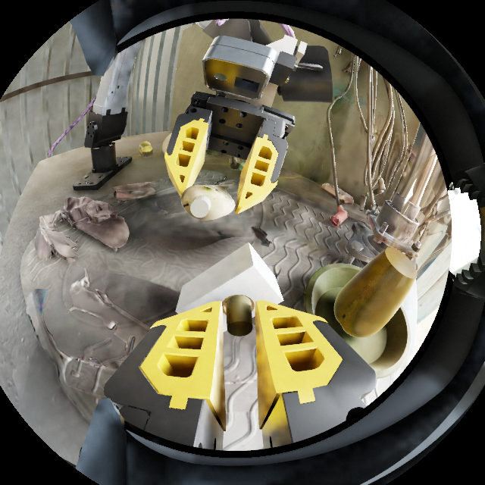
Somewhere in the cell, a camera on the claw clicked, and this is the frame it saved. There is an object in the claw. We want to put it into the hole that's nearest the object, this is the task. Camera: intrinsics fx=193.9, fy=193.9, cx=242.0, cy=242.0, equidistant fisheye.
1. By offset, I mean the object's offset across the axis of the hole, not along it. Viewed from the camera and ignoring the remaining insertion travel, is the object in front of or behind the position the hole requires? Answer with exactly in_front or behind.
in_front
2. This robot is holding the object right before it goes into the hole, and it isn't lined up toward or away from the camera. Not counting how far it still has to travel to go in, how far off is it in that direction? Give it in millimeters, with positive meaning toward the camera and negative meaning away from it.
+6.4 mm
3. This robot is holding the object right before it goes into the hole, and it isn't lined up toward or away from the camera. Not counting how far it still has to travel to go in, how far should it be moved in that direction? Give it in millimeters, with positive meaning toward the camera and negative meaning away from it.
-6.4 mm
